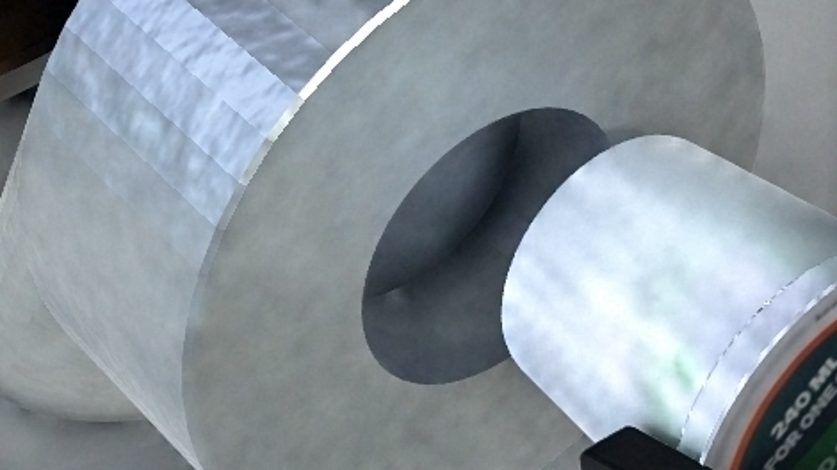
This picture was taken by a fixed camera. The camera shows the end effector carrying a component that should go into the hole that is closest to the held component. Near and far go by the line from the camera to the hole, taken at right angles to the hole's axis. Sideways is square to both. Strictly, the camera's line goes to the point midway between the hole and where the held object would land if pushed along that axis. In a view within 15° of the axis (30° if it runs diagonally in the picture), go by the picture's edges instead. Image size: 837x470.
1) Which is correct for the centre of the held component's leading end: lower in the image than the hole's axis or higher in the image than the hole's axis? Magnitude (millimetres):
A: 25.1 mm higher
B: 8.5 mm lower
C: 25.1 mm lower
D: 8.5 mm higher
D
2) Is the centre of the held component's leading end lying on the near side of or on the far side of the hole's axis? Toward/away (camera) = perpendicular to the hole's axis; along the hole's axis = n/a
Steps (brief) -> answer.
Leading end at (602, 253), hole at (493, 249)
Gap along the axis ≈ 8.5 mm
Pushed straight in, it lands at (560, 219)
Its miss has a component of 32.8 px to the far side
Scale that way ≈ 4.59 px/mm
Offset = 32.8 / 4.59 = 7.1 mm
Final answer: far side
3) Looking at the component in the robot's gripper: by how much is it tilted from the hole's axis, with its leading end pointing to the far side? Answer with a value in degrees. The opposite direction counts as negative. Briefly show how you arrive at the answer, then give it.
If it were straight, the component would be seen about 55° from end-on
It's seen about 54° from end-on
Its rear end leans 55 - 54 = 1° to the near side, so its leading end points to the far side
Final answer: +1
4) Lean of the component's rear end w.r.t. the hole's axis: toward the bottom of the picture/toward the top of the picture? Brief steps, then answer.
Leading end at (602, 253)
30 mm back along its center line: (765, 373)
If it were straight, that would be at (762, 382)
The difference has a component of 9.2 px toward the top of the picture
At about 8.32 px/mm, that's 9.2 / 8.32 = 1.1 mm
Its rear end leans asin(1.1 / 30) = 2° that way, so its leading end points toward the bottom of the picture
Final answer: up
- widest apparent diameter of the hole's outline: 324 px
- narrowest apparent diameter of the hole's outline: 194 px
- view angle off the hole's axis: 53°
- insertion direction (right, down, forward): [-0.56, -0.51, 0.66]
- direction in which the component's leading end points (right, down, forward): [-0.57, -0.47, 0.68]
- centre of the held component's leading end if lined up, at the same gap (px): (534, 284)
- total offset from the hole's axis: 11.1 mm
